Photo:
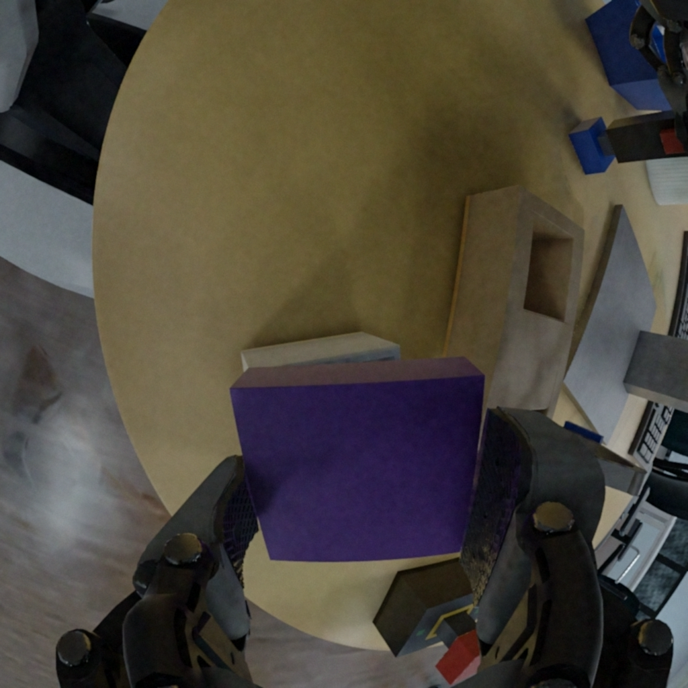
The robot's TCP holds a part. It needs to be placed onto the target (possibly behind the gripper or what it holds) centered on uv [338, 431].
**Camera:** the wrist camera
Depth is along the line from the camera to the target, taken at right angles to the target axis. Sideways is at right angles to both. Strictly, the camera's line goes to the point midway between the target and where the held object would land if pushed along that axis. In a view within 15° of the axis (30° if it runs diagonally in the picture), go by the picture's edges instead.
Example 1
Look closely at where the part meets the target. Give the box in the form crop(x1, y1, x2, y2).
crop(180, 300, 560, 680)
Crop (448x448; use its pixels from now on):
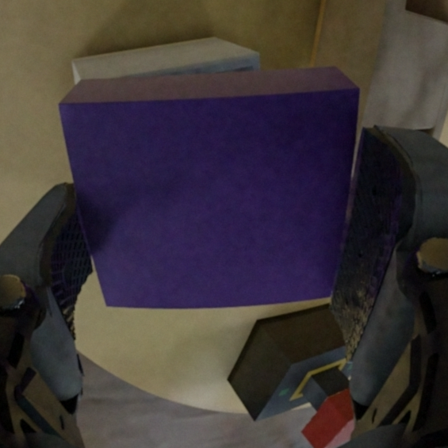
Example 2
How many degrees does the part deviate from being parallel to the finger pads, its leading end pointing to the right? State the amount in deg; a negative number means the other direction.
0
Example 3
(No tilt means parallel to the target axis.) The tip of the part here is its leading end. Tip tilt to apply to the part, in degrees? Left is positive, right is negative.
+21°
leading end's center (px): (213, 185)
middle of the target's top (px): (186, 154)
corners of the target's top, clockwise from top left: (84, 85), (261, 53), (263, 201), (114, 245)
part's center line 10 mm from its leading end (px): (214, 206)
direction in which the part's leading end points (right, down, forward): [0.03, -0.24, 0.97]
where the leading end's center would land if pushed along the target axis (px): (185, 155)
